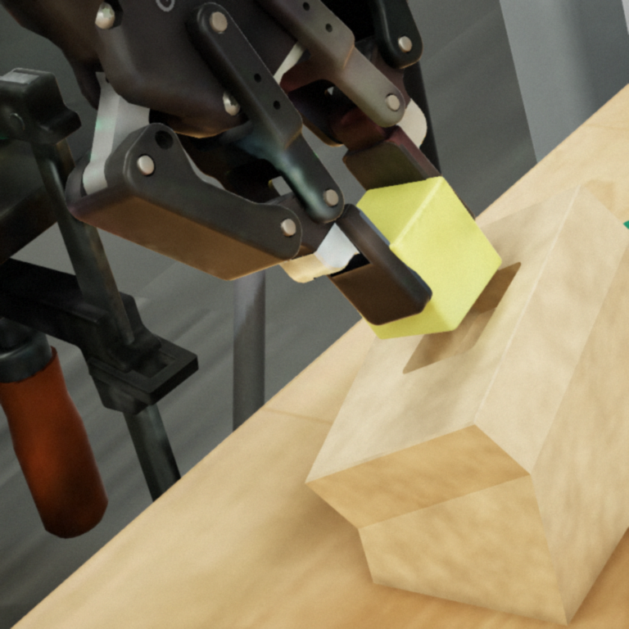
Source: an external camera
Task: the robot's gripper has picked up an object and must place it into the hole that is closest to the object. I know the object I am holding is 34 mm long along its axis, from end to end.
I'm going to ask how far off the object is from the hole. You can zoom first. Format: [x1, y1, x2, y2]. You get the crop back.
[300, 150, 570, 420]
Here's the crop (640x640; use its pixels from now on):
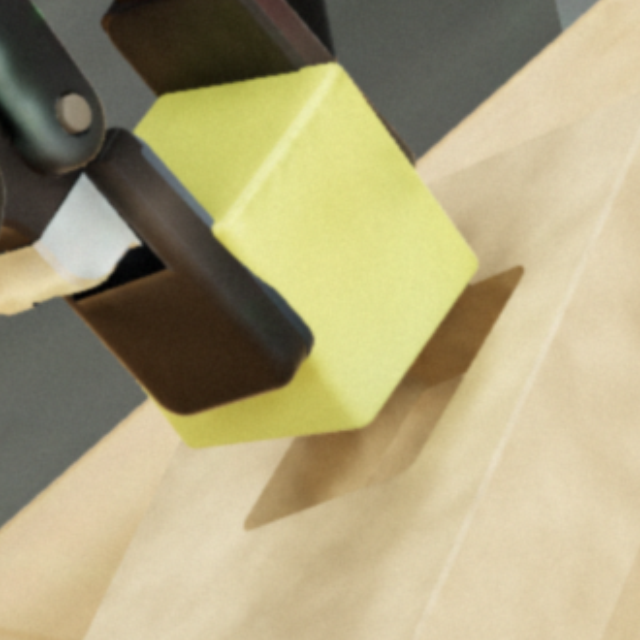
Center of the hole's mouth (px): (382, 399)
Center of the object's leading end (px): (334, 357)
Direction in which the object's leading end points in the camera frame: [0.53, 0.69, 0.50]
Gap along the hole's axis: 8.3 mm
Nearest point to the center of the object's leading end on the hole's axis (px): (336, 356)
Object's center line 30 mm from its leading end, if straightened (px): (163, 199)
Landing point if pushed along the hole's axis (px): (381, 400)
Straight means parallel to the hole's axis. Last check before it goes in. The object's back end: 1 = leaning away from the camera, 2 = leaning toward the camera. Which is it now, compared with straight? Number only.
2
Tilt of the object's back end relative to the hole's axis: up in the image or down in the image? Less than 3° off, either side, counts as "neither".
Up
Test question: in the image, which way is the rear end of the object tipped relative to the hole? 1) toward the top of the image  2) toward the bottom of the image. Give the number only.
1
